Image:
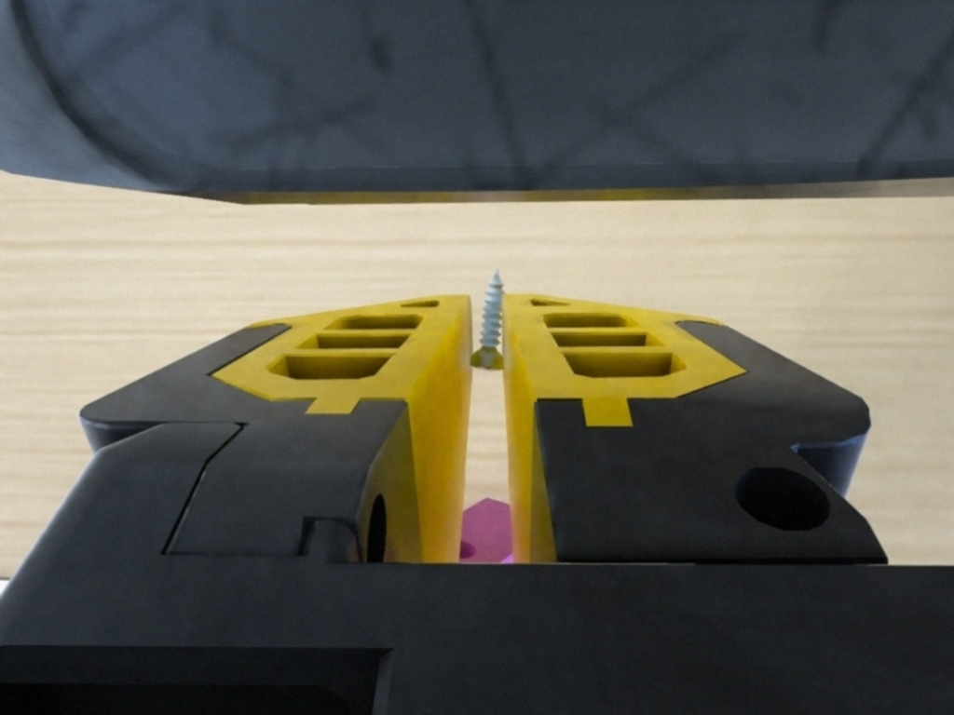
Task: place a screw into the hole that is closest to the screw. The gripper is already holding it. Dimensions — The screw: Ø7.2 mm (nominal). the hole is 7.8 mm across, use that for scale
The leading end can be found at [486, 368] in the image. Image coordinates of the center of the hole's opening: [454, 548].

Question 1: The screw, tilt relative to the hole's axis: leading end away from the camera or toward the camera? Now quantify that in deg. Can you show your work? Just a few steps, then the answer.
If it were straight, the screw would be seen about 80° from end-on
It's seen about 79° from end-on
Its back end leans 80 - 79 = 1° toward the camera, so its leading end points away from the camera
Answer: away, 1 degree
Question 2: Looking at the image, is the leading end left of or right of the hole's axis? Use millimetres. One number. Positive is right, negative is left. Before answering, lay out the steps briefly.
Leading end at [486, 368], hole at [454, 548]
Gap along the axis ≈ 33.8 mm
Pushed straight in, it lands at [462, 561]
Its miss has a component of 9.2 px right
Scale that way ≈ 5.75 px/mm
Offset = 9.2 / 5.75 = 1.6 mm
Answer: 1.6
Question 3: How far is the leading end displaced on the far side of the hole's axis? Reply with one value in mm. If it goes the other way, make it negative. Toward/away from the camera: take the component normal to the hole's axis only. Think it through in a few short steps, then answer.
Leading end at [486, 368], hole at [454, 548]
Gap along the axis ≈ 33.8 mm
Pushed straight in, it lands at [462, 561]
Its miss has a component of 12.0 px toward the camera
Scale that way ≈ 2.45 px/mm
Offset = 12.0 / 2.45 = 4.9 mm
Answer: -4.9
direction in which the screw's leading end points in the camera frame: [-0.11, 0.98, 0.17]
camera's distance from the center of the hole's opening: 13.7 cm
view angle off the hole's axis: 66 degrees
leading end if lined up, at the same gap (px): [477, 362]
